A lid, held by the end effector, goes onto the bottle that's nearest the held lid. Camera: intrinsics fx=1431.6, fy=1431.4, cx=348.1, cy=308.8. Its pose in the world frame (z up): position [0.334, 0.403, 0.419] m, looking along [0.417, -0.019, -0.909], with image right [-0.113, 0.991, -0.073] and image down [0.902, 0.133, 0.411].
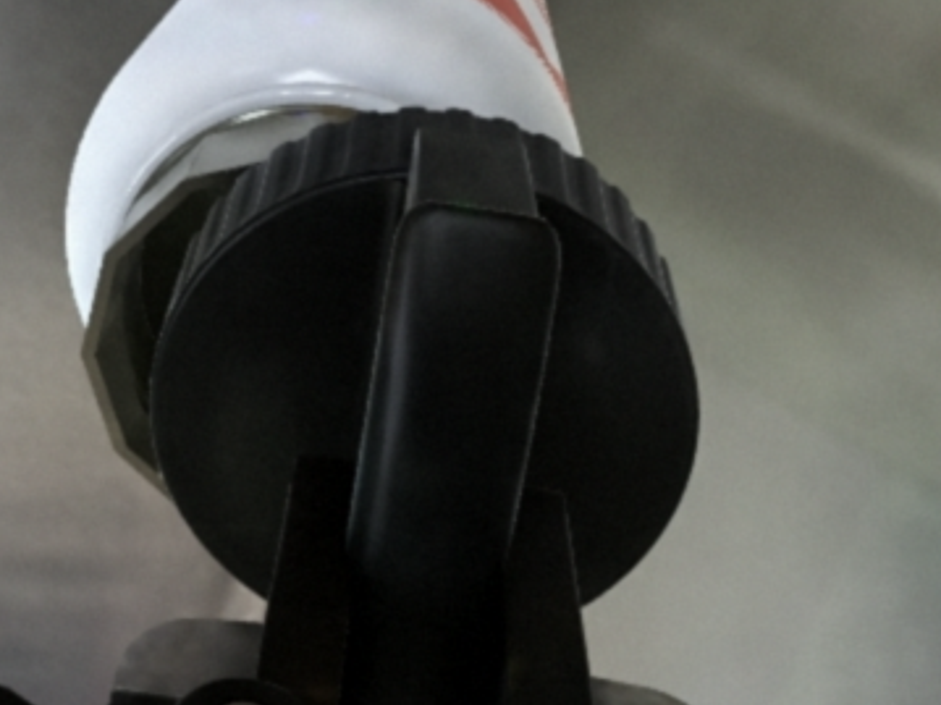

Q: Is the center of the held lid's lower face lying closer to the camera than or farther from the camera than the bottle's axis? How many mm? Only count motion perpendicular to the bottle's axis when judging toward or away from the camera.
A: closer, 8 mm

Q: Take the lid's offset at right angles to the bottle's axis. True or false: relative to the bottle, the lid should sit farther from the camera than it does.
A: True

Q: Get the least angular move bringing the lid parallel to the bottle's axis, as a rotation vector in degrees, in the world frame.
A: [1, -1, 0]

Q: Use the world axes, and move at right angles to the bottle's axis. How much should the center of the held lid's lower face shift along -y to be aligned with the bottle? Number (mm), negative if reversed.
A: 17

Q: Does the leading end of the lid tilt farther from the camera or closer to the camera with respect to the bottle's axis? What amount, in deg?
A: closer, 1 degree

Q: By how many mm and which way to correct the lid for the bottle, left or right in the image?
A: 17 mm left

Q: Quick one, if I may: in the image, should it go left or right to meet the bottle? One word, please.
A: left

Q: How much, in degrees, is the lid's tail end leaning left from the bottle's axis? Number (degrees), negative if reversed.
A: -1

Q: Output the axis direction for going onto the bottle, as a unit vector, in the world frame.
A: [0.00, 0.00, -1.00]

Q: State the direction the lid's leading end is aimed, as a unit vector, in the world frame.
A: [-0.01, -0.01, -1.00]

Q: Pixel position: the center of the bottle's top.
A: [299, 364]

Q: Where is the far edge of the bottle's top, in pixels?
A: [276, 547]

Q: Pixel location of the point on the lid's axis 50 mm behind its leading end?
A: [417, 562]

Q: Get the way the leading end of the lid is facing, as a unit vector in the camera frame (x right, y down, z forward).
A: [0.06, -0.43, 0.90]

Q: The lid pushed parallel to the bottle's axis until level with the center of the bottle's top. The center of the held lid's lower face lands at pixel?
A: [424, 333]

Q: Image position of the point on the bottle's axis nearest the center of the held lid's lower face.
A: [296, 379]

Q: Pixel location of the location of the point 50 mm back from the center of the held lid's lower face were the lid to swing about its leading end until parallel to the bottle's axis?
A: [412, 556]
